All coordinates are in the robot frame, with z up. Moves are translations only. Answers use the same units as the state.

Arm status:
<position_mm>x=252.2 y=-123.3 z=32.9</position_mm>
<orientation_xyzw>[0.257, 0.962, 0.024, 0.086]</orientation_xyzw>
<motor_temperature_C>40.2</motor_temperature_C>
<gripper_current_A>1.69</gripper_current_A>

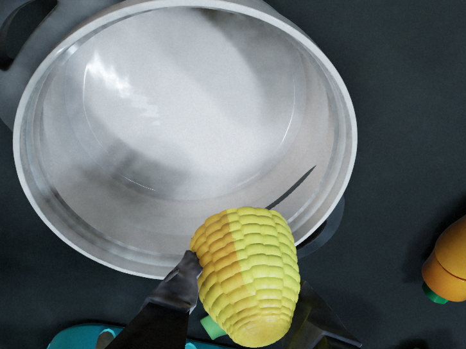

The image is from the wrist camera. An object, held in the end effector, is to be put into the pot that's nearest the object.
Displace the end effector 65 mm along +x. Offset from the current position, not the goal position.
x=65.0 y=0.0 z=0.0
